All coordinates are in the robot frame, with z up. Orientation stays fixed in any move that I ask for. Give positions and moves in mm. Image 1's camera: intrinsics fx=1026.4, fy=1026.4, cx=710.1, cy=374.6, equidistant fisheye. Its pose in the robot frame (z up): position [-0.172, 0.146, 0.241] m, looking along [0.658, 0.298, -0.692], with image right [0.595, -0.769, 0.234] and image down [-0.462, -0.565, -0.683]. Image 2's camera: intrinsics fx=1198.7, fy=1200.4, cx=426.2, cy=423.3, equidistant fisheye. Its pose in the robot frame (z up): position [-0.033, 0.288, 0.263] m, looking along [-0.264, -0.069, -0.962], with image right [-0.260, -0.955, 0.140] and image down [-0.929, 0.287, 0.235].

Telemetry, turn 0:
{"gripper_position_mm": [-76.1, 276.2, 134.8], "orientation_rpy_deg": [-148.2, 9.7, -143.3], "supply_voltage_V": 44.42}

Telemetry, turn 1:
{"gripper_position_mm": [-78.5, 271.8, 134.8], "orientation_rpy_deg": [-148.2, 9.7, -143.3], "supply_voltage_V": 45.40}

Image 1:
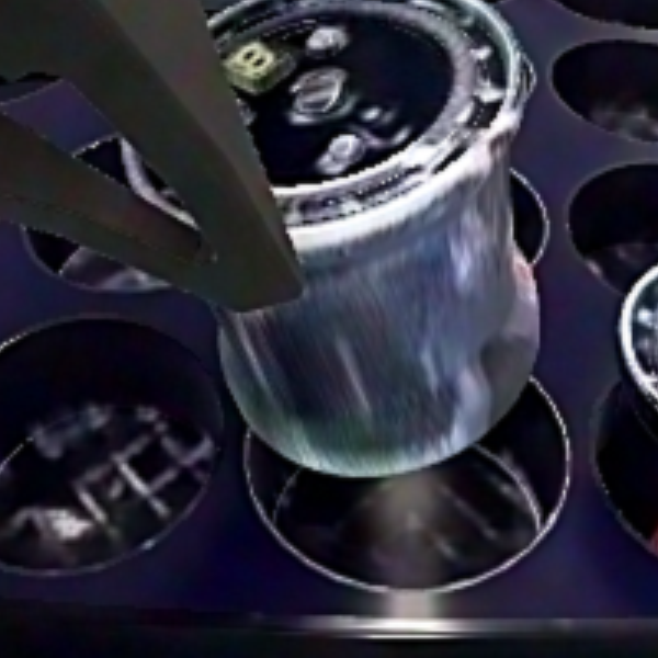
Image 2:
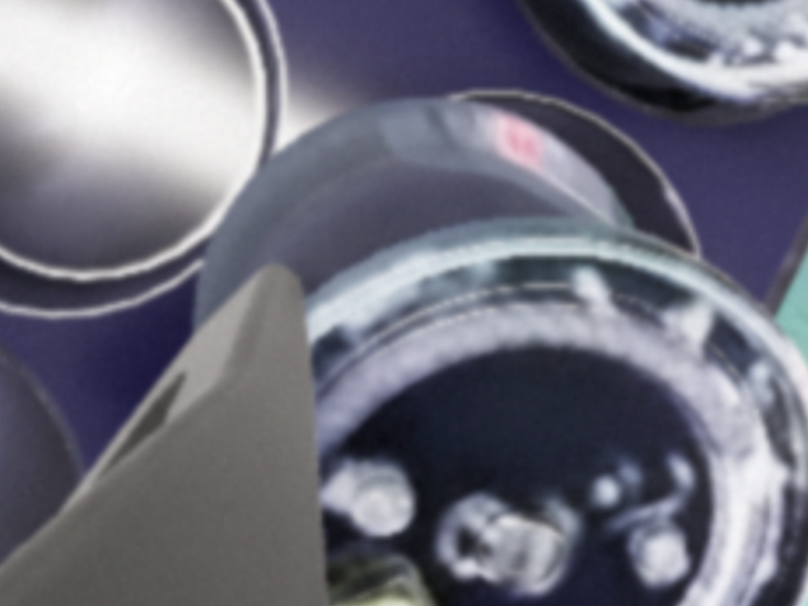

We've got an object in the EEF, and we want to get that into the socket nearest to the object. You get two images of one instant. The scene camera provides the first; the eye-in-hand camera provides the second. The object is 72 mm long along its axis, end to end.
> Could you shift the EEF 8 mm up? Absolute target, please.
[-78.5, 271.8, 142.8]

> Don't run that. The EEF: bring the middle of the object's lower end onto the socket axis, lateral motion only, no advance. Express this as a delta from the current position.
[-5.9, -15.5, 0.0]
